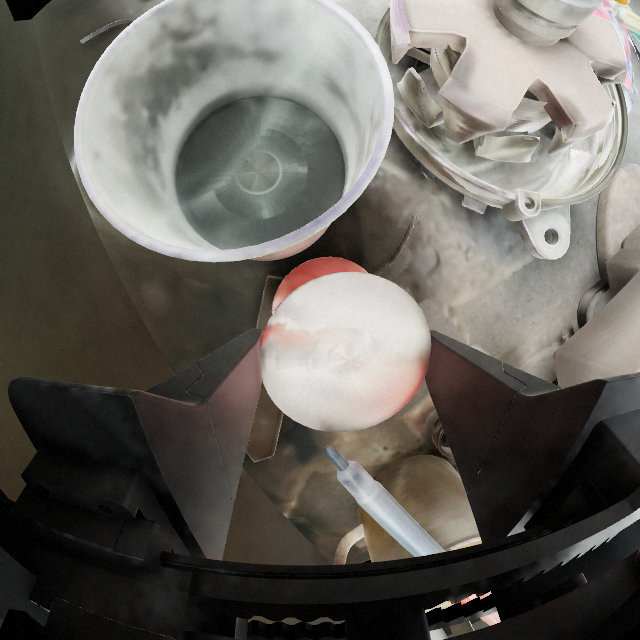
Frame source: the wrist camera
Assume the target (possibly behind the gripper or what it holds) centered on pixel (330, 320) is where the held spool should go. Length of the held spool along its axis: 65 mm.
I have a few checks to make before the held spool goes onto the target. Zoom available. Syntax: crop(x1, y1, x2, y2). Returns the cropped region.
crop(200, 190, 470, 460)
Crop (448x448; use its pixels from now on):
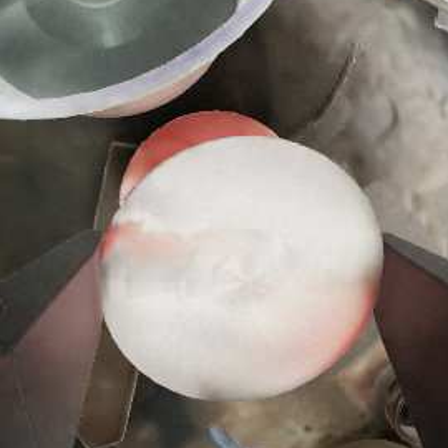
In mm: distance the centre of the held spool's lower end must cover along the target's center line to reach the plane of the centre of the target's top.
Can't tell exactly from nearly end-on: about 0 to 11 mm. A look from the side would help.
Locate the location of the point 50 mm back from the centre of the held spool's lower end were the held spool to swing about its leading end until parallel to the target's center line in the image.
[235, 235]
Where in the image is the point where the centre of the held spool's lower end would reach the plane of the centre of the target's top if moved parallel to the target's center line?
[209, 197]
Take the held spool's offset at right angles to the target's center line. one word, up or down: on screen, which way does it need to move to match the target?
down
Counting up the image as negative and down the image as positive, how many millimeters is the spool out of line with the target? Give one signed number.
-6.3 mm
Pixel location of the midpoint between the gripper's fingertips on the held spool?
[230, 256]
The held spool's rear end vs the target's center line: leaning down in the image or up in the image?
down
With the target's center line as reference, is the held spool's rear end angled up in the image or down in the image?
down
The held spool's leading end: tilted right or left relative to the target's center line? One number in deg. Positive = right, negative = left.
+1
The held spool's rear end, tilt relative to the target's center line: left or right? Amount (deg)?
left, 1 degree
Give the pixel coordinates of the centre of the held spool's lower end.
[211, 201]
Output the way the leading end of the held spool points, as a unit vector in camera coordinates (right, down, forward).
[-0.06, -0.26, 0.96]
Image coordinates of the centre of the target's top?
[216, 216]
